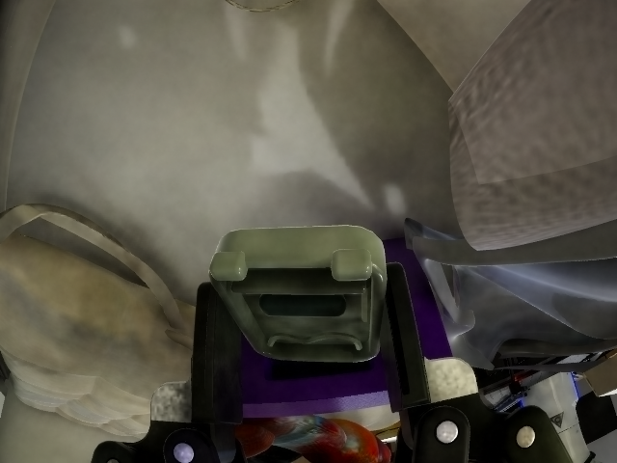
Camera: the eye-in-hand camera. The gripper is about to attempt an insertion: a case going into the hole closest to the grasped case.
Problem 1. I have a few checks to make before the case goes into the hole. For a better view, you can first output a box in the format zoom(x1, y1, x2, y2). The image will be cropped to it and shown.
zoom(190, 220, 410, 440)
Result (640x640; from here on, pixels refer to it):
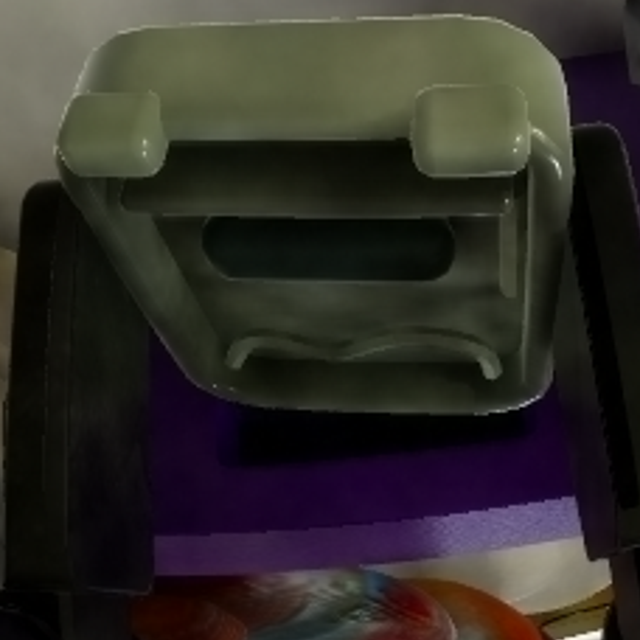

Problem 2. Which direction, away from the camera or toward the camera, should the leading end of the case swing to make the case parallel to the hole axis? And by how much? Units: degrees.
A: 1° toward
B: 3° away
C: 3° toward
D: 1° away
B

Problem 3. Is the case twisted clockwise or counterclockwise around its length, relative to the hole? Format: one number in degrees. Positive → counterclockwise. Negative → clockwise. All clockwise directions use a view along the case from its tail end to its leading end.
-9

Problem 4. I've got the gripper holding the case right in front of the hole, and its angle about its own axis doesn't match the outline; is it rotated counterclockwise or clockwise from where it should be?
It's rotated 9° clockwise from where it should be.

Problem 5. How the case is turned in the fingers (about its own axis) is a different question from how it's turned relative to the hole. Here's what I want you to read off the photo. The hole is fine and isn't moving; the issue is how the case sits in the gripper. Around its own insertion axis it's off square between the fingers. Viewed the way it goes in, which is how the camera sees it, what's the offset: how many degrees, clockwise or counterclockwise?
9 degrees clockwise

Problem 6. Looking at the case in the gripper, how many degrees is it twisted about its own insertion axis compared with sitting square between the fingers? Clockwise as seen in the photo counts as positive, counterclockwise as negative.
9°

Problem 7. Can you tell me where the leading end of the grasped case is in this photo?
[377, 376]

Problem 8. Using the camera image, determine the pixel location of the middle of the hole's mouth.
[373, 413]

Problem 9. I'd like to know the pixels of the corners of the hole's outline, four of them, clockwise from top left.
[216, 387], [524, 353], [539, 433], [217, 468]

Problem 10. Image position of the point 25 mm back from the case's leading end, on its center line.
[351, 275]

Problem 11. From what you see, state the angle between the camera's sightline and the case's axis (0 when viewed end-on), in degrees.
25

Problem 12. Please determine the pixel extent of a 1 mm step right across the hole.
7.3

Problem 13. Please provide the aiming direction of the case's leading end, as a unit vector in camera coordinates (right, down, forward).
[0.13, 0.71, 0.69]

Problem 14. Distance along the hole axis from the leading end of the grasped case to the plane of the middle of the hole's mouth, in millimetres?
14 mm

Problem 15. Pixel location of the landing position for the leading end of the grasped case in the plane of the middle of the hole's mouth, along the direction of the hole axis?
[385, 413]
